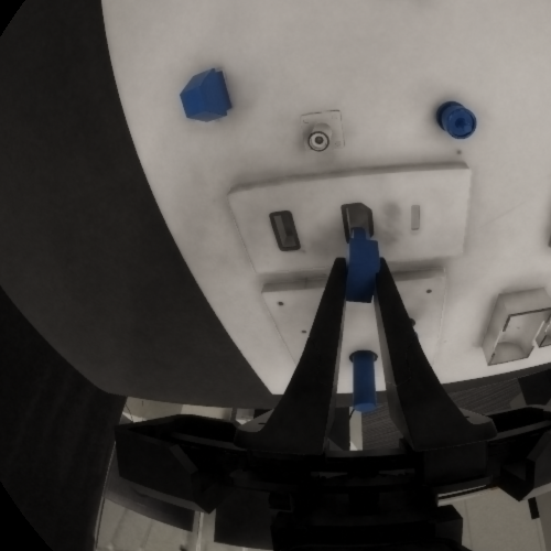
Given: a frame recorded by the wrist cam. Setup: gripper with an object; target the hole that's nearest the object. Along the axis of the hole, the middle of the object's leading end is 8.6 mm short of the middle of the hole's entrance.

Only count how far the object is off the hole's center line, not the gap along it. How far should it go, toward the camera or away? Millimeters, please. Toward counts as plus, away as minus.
+5.9 mm
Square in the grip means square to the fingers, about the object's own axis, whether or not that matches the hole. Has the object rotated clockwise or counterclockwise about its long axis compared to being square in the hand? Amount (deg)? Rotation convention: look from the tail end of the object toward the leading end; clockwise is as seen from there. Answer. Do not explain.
clockwise, 9°
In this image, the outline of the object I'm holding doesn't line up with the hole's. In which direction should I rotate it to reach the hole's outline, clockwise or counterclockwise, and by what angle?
Counterclockwise, 16°.
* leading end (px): (359, 244)
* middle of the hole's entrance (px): (358, 223)
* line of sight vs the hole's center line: 32°
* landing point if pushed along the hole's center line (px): (358, 233)
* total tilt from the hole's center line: 1°
